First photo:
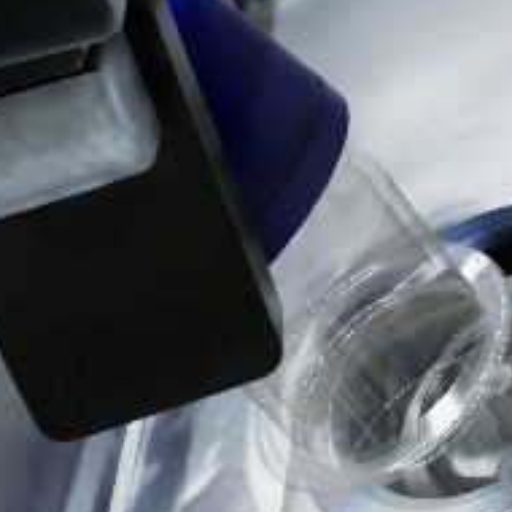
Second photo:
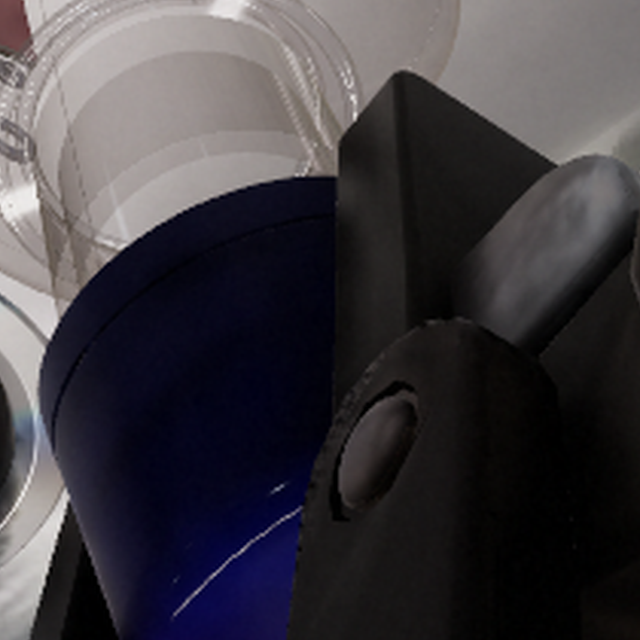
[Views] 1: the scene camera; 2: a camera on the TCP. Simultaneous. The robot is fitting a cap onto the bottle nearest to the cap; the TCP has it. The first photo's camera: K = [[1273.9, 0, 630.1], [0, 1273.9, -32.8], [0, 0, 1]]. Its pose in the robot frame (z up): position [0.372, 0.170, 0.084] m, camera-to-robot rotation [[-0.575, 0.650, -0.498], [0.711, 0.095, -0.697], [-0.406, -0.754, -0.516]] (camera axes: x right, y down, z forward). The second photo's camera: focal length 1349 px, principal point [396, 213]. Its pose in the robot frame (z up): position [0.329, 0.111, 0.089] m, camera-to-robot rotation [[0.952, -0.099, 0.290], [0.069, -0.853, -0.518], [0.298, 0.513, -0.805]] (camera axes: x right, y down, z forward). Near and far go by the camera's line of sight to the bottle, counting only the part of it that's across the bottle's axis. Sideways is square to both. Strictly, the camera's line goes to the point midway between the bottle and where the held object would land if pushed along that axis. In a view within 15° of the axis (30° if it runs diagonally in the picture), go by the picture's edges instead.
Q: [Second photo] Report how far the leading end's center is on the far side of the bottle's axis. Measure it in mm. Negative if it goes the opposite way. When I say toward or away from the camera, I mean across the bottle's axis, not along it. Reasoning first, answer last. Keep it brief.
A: The second photo: leading end at [255, 340], bottle at [232, 282]
The first photo: leading end at [240, 212], bottle at [280, 239]
Let g be the gap along the axis, d the offset away from the second photo's camera, and s the offset to the right in the second photo
s ≈ 0.1 mm
In the second photo it looks 4.4 mm out along the axis: 0.59 g + 0.81 d = 4.4
In the first photo it looks 4.7 mm out along the axis: 0.85 g + 0.46 d - 0.26 s = 4.7
Solving: g = 4.3 mm, d = 2.3 mm
Answer: 2.3
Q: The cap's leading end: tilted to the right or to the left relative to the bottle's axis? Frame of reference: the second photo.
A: left
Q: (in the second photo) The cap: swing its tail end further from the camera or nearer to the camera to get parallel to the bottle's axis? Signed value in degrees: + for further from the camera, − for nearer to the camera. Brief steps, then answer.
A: Leading end at [255, 340]
10 mm back along its center line: [307, 447]
If it were straight, that would be at [287, 430]
The difference has a component of 26.2 px further from the camera
At about 11.1 px/mm, that's 26.2 / 11.1 = 2.4 mm
Its tail end leans asin(2.4 / 10) = 14° that way, so its leading end points nearer to the camera
Answer: -14
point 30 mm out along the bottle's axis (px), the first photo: [101, 28]
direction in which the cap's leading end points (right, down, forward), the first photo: [0.62, 0.65, 0.43]
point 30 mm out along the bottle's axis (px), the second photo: [341, 583]
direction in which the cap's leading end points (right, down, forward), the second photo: [-0.42, -0.65, 0.63]
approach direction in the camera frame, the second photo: [-0.30, -0.51, 0.80]
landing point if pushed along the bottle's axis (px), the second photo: [242, 306]
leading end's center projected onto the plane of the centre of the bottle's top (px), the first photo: [264, 239]
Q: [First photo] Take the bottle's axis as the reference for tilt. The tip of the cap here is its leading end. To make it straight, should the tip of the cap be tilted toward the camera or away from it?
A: The tip should be tilted 10° away from the camera.
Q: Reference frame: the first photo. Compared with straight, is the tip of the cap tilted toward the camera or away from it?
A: The tip is tilted 10° toward the camera.
